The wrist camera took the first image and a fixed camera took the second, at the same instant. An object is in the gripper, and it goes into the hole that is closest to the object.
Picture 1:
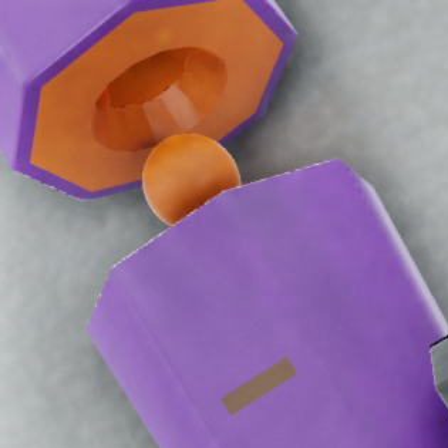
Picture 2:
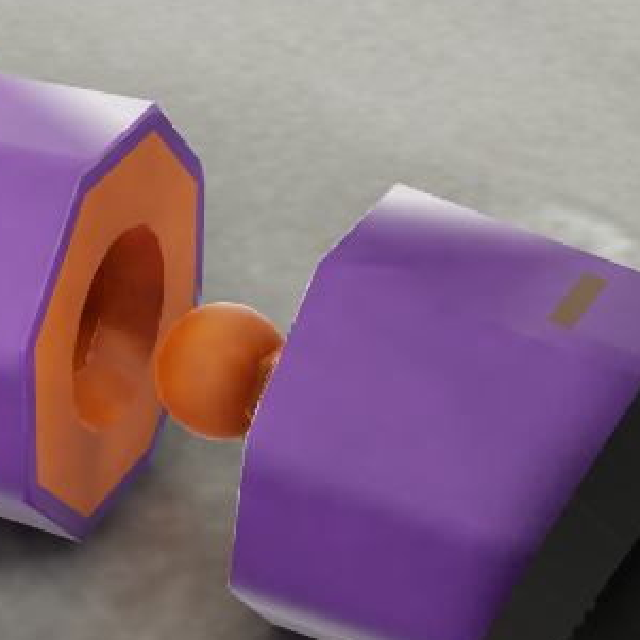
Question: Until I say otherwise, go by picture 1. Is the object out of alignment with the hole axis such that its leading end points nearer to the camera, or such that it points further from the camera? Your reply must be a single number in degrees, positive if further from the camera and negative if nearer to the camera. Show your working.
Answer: If it were straight, the object would be seen about 62° from end-on
It's seen about 65° from end-on
Its back end leans 65 - 62 = 3° further from the camera, so its leading end points nearer to the camera
Answer: -3

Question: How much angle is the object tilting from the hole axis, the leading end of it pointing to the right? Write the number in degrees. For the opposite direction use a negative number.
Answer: 2

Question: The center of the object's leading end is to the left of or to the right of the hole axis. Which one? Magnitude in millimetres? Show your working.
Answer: Leading end at (168, 143), hole at (159, 100)
Gap along the axis ≈ 4.9 mm
Pushed straight in, it lands at (147, 109)
Its miss has a component of 14.8 px to the left
Scale that way ≈ 8.67 px/mm
Offset = 14.8 / 8.67 = 1.7 mm
Answer: 1.7 mm left
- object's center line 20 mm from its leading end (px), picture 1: (254, 291)
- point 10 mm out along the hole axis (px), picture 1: (203, 170)
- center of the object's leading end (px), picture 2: (163, 350)
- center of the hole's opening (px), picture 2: (118, 327)
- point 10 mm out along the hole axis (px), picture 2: (229, 357)
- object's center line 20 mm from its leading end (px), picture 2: (387, 429)
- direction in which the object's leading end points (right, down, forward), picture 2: [-0.88, -0.36, 0.30]
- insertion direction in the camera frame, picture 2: [-0.91, -0.29, 0.31]
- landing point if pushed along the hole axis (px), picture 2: (109, 336)
